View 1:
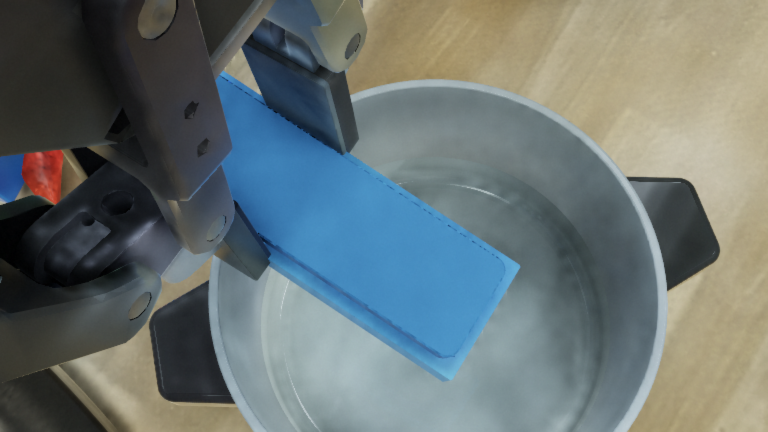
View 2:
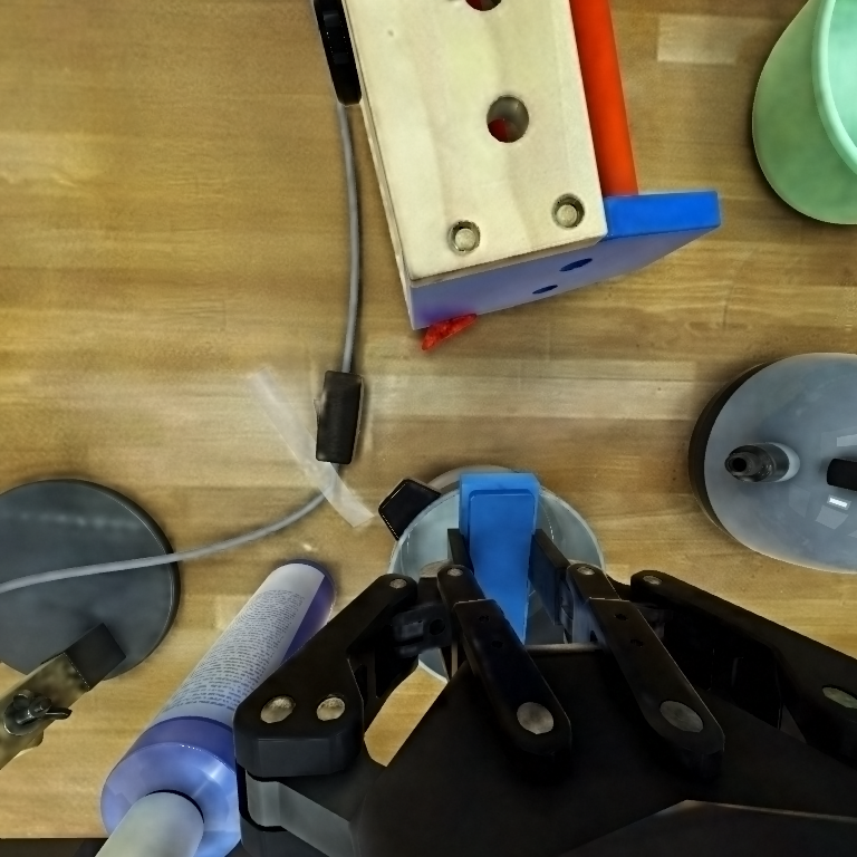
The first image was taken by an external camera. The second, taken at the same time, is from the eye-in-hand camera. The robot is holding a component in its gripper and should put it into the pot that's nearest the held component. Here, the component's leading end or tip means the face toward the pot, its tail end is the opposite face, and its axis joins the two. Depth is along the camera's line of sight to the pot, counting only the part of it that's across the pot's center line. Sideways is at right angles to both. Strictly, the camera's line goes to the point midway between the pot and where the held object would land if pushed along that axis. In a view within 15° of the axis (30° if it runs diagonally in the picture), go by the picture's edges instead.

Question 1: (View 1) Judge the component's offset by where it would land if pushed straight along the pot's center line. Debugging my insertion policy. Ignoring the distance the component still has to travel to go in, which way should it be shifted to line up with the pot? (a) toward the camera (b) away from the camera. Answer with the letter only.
a
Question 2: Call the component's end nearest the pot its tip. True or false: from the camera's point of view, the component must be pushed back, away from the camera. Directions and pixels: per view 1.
False
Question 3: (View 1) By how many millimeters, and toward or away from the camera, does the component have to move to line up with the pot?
13.7 mm toward the camera.
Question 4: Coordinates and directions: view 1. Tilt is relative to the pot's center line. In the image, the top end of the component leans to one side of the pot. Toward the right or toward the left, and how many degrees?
Toward the right, 8°
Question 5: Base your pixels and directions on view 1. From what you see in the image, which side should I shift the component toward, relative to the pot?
The right
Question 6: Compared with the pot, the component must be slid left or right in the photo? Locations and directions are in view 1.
Right
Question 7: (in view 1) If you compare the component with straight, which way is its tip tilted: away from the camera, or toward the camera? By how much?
Away from the camera, 8 degrees
